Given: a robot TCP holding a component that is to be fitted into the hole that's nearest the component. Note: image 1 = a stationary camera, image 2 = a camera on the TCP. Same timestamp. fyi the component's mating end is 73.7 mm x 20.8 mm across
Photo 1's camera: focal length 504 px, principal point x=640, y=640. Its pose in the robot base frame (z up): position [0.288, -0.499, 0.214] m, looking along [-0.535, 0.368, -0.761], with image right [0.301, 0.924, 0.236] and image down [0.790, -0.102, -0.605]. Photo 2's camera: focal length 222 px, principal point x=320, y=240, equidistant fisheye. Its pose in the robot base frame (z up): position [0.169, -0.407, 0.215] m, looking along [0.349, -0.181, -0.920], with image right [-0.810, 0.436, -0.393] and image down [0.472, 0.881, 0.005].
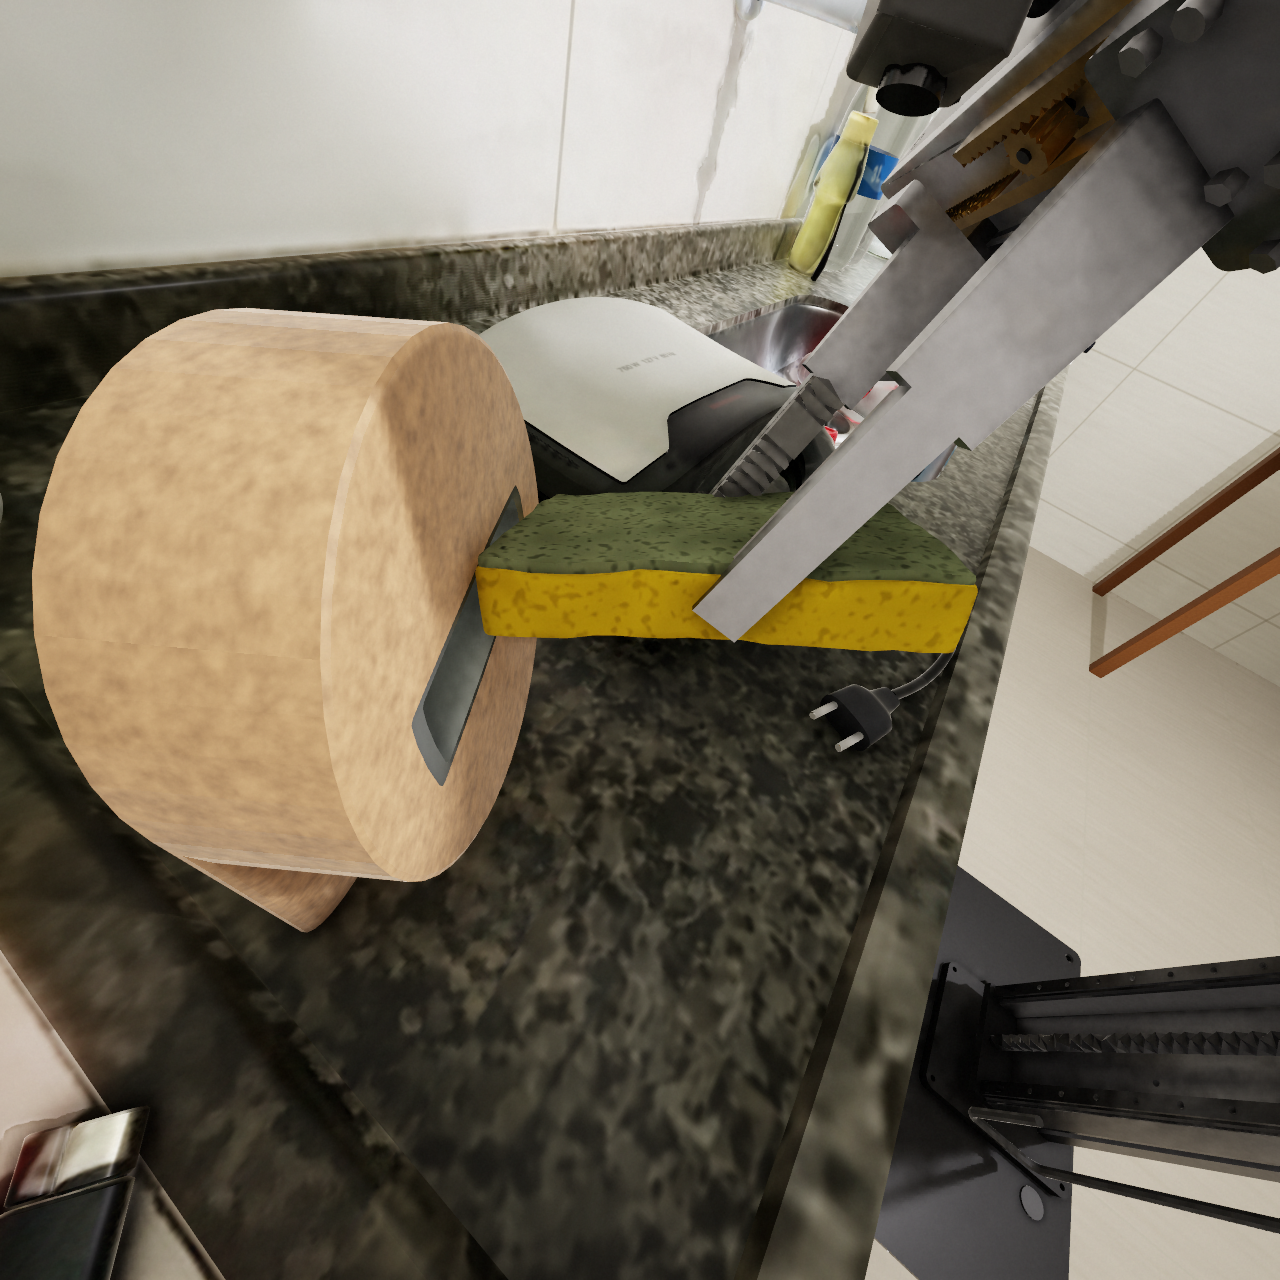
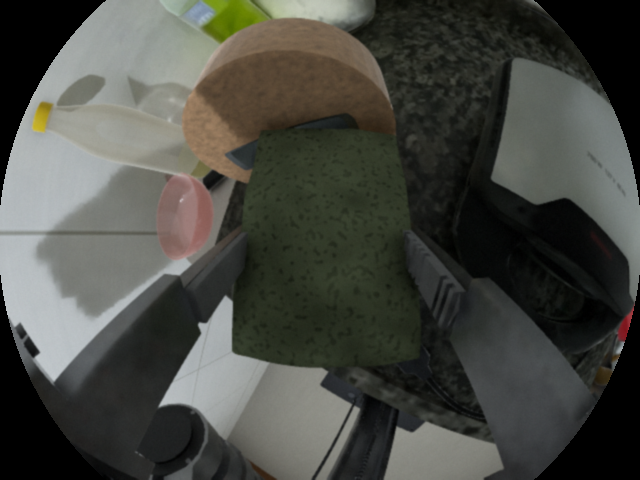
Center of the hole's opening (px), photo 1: x=484, y=611
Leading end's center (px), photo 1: x=522, y=549
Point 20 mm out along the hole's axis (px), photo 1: x=561, y=618
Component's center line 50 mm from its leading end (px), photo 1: x=694, y=554
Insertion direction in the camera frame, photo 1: [-1.00, -0.09, 0.02]
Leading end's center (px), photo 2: x=327, y=138
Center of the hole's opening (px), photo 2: x=287, y=144
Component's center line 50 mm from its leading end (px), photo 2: x=326, y=223
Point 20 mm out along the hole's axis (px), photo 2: x=284, y=172
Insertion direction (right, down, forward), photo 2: [-0.01, -0.98, 0.22]
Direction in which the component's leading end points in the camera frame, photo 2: [0.02, -0.96, 0.28]
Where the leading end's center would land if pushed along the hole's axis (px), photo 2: x=327, y=133
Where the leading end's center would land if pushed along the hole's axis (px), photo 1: x=509, y=548
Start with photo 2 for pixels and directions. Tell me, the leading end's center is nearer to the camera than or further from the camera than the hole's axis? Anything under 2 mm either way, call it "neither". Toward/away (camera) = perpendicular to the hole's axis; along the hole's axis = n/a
Nearer
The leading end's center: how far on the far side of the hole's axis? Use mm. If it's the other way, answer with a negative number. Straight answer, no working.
-11.5
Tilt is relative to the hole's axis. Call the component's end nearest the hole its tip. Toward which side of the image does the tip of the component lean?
Right
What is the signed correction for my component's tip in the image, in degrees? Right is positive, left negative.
-2°
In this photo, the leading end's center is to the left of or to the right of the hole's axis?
Right
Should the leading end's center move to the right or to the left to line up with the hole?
Left
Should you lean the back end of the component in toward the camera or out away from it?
away
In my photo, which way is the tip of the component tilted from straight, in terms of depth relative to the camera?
Away from the camera
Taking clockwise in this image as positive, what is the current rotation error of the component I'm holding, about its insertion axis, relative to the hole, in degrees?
+21°
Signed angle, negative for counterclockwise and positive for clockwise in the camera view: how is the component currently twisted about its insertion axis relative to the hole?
21°
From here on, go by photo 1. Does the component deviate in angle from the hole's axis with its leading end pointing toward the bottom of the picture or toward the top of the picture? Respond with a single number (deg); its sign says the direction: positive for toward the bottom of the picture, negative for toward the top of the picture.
3
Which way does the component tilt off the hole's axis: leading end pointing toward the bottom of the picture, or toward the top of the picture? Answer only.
Down
